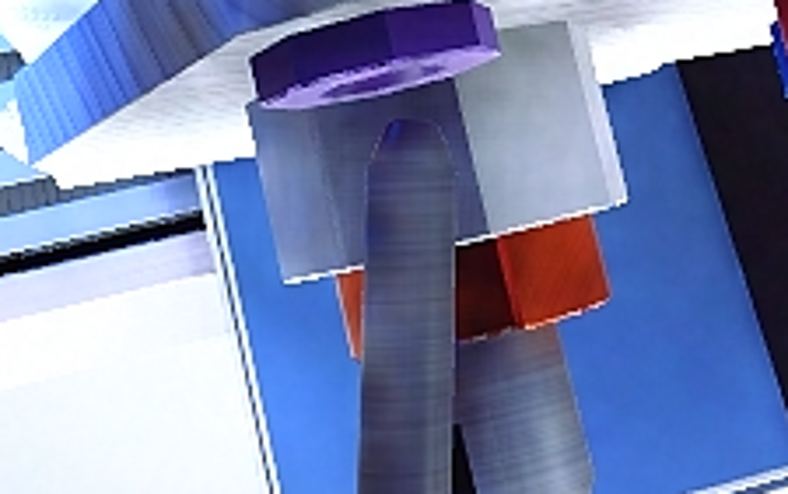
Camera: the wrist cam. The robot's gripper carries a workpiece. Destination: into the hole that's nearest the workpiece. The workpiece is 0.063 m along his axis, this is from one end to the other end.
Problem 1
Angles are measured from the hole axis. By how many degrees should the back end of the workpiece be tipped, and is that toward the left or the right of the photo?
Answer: 14°, toward the right.
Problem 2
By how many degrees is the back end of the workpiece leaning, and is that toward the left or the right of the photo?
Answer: 14°, toward the left.
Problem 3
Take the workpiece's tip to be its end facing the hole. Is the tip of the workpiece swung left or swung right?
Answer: It's swung right.
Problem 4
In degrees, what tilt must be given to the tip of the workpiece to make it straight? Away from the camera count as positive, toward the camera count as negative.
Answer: -3°
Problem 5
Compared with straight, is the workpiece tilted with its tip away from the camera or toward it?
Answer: It's tilted with its tip away from the camera.
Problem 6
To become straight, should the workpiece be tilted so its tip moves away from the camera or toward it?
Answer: It should be tilted so its tip moves toward the camera.
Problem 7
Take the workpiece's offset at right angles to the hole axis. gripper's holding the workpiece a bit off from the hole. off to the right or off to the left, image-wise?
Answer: to the right
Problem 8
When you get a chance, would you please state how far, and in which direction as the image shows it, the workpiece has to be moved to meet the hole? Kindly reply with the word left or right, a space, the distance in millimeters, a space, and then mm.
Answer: left 1.6 mm
